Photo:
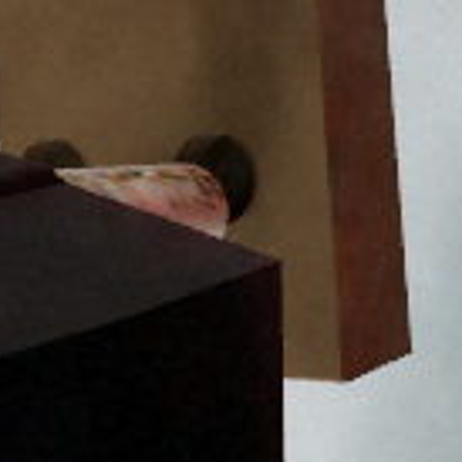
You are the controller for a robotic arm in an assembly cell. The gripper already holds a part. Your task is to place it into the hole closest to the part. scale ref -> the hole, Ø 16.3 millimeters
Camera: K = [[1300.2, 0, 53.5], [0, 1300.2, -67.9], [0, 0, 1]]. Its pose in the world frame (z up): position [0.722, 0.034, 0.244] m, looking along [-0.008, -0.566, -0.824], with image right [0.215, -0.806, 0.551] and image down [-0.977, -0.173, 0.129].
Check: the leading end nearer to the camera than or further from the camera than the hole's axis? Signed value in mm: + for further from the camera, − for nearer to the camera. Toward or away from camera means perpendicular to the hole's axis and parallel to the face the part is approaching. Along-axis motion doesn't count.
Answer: -1.7
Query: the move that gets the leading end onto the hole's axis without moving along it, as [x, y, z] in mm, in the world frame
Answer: [3.8, 1.2, -3.1]
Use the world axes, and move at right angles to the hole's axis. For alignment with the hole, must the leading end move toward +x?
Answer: Yes
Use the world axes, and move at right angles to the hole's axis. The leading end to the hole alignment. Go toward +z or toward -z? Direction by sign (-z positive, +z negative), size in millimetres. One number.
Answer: 3.1
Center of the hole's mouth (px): [212, 178]
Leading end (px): [186, 210]
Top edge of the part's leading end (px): [181, 163]
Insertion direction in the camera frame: [0.55, 0.12, 0.82]
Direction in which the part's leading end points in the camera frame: [0.54, 0.12, 0.83]
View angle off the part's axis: 27 deg
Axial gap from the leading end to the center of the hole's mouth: 13.9 mm
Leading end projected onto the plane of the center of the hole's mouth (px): [224, 205]
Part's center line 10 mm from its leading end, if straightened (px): [157, 214]
